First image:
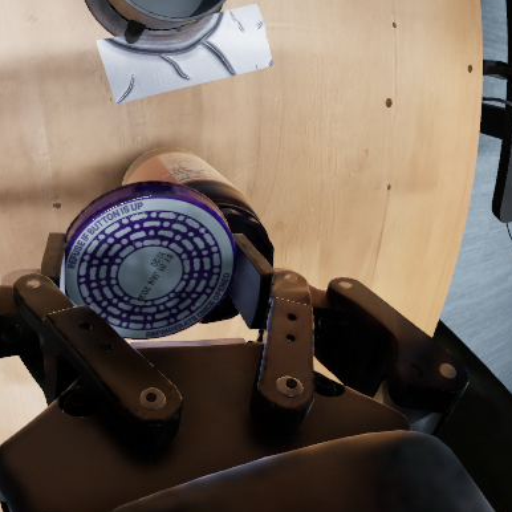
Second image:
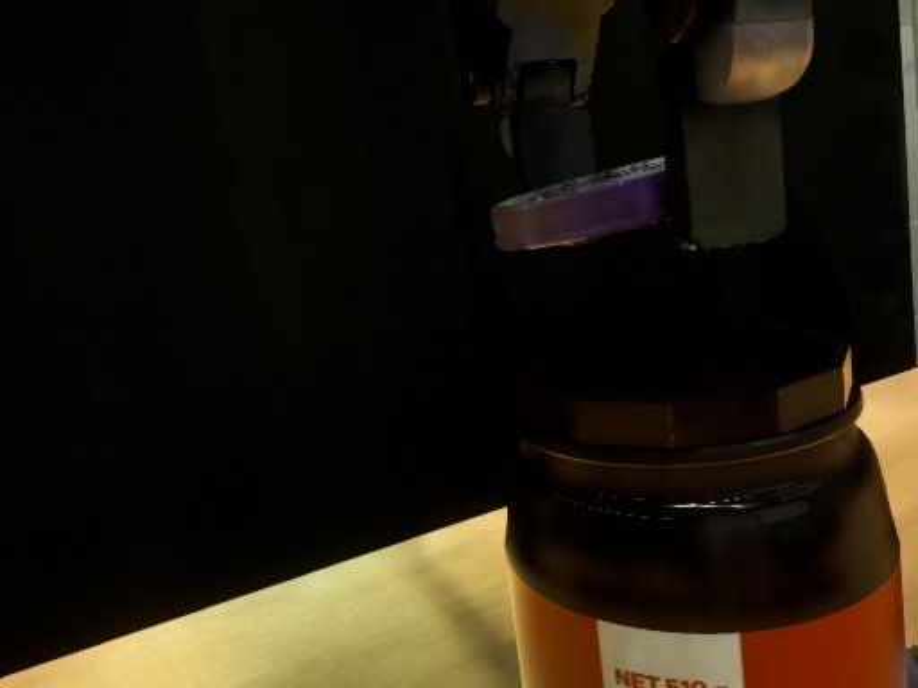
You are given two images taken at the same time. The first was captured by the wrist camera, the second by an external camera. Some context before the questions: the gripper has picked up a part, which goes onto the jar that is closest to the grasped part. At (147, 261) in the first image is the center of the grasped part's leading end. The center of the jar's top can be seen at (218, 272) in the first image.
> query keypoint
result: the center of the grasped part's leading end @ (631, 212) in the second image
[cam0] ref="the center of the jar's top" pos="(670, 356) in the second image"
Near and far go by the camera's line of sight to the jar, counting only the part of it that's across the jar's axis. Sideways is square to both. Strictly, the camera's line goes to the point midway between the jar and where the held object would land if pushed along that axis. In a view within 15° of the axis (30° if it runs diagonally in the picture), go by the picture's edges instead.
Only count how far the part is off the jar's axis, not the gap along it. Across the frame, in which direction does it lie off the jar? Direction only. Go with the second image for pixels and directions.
left
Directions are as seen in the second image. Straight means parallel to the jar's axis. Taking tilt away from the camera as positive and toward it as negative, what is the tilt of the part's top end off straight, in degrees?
-4°
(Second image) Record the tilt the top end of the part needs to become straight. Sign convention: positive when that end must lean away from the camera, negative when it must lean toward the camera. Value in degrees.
4°
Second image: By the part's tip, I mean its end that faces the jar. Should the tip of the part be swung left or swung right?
It should be swung left.
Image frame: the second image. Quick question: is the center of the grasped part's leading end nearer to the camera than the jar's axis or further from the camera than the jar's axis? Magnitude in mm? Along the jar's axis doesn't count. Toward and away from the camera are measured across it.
44 mm further
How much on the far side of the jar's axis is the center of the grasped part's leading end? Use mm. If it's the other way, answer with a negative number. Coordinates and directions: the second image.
+44
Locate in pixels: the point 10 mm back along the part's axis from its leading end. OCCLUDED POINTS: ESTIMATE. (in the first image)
(151, 277)
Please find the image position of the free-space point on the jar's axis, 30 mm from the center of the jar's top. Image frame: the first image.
(239, 306)
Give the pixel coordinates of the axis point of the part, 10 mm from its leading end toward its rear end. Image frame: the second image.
(623, 171)
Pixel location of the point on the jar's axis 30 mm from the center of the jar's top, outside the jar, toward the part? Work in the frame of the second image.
(655, 194)
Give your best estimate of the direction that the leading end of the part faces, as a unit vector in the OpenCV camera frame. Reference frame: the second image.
[0.26, 0.94, 0.21]
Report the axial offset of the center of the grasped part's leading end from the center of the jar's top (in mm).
26
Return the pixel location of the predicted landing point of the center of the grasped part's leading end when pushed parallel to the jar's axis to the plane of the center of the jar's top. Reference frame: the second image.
(642, 318)
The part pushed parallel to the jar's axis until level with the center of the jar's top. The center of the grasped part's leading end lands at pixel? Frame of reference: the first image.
(138, 234)
